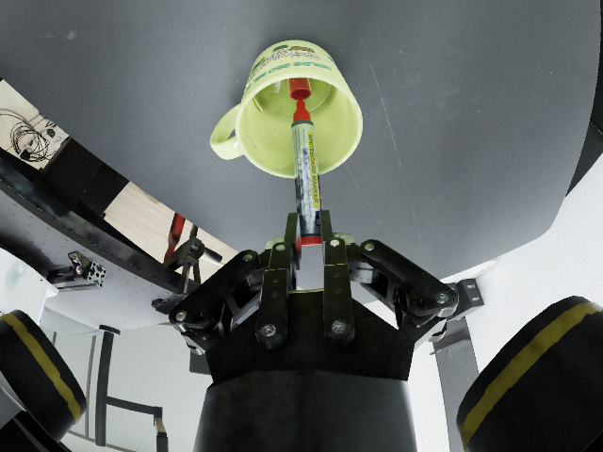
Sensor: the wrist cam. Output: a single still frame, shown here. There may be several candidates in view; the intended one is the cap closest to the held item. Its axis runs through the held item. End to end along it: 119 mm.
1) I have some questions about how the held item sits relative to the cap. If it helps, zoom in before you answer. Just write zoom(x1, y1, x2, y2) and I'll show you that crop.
zoom(240, 40, 340, 140)
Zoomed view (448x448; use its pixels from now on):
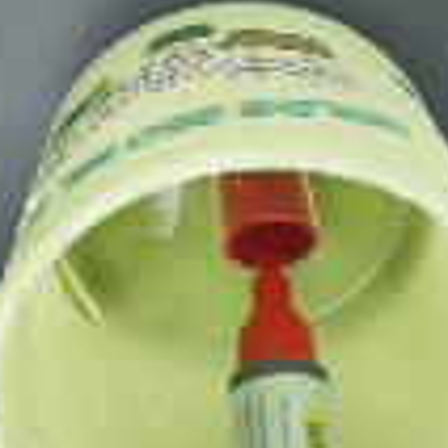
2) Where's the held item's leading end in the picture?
(268, 255)
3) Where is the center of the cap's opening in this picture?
(270, 244)
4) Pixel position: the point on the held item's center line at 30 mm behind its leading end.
(280, 395)
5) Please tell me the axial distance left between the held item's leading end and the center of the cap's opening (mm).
1.6 mm
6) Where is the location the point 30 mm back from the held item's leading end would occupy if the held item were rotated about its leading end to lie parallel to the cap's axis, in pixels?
(290, 395)
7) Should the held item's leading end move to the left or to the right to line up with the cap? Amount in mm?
right, 0.7 mm
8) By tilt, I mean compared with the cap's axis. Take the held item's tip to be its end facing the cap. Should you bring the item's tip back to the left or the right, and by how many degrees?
The left, 3°
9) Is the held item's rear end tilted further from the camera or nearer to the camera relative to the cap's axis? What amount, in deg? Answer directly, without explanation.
nearer, 1°
